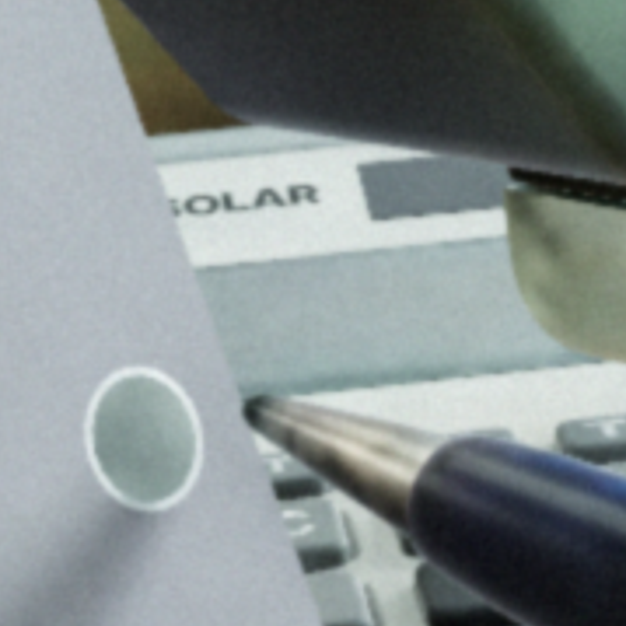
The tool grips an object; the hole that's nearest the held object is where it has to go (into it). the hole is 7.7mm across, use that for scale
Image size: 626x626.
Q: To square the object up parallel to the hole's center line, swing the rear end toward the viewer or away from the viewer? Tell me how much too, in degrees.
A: Toward, 1°

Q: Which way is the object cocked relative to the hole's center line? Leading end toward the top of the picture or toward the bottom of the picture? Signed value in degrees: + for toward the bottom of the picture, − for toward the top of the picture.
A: -28

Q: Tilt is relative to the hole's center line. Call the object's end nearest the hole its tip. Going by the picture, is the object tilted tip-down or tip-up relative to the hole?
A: tip-up

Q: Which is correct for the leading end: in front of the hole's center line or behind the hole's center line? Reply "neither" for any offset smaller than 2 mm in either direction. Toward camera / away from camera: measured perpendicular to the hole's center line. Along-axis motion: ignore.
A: Behind

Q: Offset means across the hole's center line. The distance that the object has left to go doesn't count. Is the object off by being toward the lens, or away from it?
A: Away from the lens, 6.4 mm.
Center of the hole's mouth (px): (144, 438)
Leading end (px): (248, 406)
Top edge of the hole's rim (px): (128, 375)
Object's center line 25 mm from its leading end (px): (549, 540)
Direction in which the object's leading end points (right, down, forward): [-0.69, -0.21, 0.69]
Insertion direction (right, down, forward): [-0.63, 0.26, 0.73]
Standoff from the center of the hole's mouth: 0.0025 m
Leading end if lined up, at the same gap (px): (169, 431)
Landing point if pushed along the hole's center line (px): (223, 413)
